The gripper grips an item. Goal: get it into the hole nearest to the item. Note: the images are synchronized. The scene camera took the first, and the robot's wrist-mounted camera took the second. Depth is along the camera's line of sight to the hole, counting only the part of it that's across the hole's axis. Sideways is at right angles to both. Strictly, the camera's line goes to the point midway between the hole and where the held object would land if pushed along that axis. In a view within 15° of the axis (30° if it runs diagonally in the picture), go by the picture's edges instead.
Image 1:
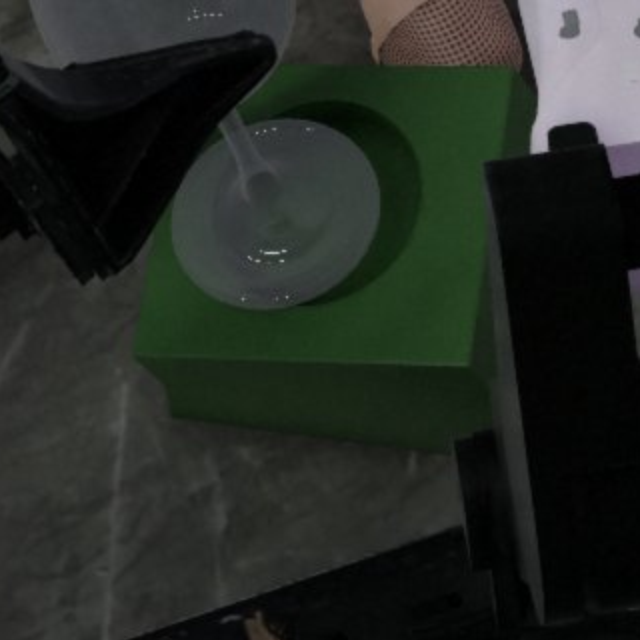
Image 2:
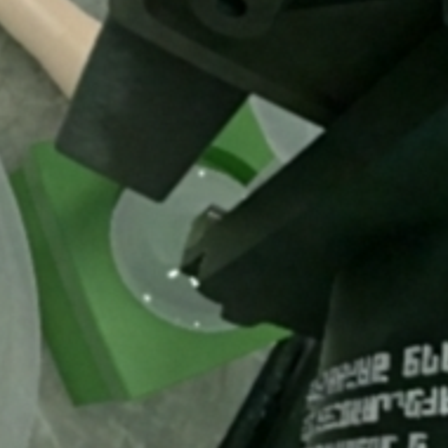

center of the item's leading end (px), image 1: (277, 216)
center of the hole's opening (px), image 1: (316, 202)
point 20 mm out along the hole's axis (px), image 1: (295, 178)
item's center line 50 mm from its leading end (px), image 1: (239, 141)
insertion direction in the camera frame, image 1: [0.27, 0.34, 0.90]
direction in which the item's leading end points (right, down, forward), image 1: [0.17, 0.45, 0.88]
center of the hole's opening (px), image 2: (202, 225)
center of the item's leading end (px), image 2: (197, 247)
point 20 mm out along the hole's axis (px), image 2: (219, 213)
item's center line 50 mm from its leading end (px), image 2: (250, 197)
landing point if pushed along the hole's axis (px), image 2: (190, 251)
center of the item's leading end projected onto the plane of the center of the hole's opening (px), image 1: (285, 226)
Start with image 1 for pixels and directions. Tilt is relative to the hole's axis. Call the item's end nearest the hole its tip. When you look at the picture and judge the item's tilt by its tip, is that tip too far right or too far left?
The tip is too far left.
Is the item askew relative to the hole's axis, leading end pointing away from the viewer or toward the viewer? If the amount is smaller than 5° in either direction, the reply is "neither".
neither
